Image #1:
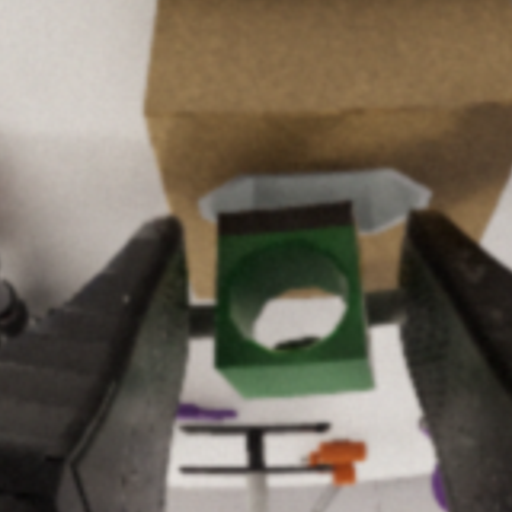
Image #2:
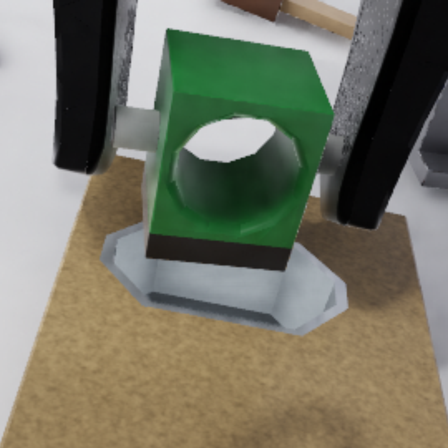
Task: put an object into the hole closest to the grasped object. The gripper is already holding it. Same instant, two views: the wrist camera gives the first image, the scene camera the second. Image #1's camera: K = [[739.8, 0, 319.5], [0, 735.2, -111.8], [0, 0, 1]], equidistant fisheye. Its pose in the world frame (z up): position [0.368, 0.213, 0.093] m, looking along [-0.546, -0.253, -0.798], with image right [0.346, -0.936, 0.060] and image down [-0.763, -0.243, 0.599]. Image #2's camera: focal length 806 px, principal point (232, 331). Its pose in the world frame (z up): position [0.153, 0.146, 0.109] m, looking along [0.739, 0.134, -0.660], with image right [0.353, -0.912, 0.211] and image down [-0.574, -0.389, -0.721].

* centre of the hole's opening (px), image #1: (315, 207)
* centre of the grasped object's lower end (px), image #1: (293, 232)
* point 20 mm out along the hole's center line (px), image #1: (322, 308)
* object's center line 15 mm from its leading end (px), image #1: (296, 311)
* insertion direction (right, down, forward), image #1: [-0.06, -0.60, 0.80]
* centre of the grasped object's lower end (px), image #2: (210, 228)
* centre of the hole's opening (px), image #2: (226, 271)
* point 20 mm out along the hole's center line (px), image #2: (254, 168)
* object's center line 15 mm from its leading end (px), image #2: (229, 147)
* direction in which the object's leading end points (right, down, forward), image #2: [-0.21, 0.73, 0.65]
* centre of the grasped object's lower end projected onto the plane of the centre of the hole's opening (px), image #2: (203, 258)
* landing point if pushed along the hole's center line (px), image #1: (292, 201)
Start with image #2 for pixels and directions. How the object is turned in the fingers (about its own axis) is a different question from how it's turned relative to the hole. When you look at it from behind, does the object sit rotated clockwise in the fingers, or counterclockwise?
counterclockwise
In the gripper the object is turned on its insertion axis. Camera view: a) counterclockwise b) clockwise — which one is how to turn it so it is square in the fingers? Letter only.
b
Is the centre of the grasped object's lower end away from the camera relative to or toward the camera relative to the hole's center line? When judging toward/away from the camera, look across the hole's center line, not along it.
away
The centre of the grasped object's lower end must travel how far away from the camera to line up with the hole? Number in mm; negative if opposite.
-2.0
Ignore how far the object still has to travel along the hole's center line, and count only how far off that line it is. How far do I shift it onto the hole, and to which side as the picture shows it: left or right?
4.3 mm to the right
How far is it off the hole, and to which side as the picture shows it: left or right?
4.3 mm to the left
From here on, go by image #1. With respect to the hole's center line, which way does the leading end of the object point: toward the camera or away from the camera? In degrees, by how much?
away, 1°
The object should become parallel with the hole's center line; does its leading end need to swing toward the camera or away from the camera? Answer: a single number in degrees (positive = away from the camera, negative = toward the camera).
-1
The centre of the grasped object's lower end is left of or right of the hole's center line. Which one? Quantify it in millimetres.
left, 4.0 mm
